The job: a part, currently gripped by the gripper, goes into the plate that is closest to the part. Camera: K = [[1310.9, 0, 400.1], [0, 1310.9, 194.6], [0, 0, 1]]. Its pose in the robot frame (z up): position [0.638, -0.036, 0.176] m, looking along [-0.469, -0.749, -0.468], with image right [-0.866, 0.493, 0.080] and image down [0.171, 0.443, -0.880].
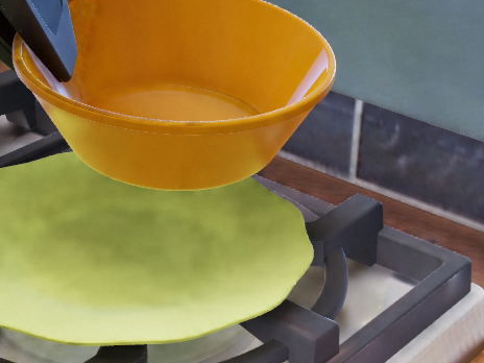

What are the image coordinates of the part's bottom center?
[173, 140]

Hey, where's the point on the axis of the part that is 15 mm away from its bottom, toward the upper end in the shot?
[175, 88]

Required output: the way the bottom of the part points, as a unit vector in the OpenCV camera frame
[-0.12, 0.85, 0.51]

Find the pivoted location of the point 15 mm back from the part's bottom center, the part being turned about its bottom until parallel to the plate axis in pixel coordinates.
[173, 86]

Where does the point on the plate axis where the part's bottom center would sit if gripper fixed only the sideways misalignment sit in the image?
[132, 162]

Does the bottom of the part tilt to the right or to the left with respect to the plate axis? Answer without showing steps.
Left

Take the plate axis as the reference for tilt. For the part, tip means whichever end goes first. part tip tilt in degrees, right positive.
-2.0

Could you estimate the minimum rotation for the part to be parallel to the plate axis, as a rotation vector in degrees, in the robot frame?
[4, 1, 0]

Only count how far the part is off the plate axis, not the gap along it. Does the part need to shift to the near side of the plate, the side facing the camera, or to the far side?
near

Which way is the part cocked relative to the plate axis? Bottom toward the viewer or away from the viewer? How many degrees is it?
3.2 deg away

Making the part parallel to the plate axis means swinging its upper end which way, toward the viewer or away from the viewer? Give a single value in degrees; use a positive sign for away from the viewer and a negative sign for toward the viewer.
3.2

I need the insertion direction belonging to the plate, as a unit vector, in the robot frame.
[0.00, 0.00, -1.00]
